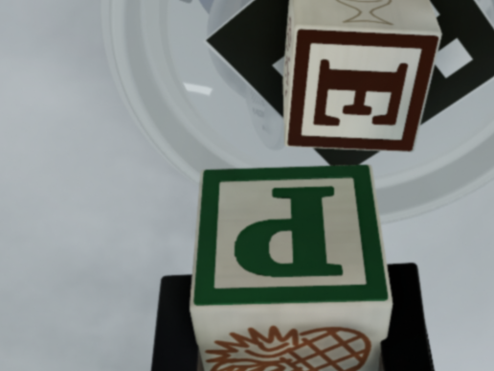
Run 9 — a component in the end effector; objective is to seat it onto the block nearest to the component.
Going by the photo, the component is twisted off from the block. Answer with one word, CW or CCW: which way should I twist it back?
CW
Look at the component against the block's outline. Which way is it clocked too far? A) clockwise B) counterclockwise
B
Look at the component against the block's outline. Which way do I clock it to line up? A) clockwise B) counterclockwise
A
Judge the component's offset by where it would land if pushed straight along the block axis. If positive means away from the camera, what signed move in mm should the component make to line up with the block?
-5.8 mm
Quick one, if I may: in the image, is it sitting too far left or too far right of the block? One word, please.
left
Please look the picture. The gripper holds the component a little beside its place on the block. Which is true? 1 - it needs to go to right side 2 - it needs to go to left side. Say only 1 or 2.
1
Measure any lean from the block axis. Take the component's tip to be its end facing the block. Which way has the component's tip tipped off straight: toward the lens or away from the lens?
Toward the lens, by 6°.
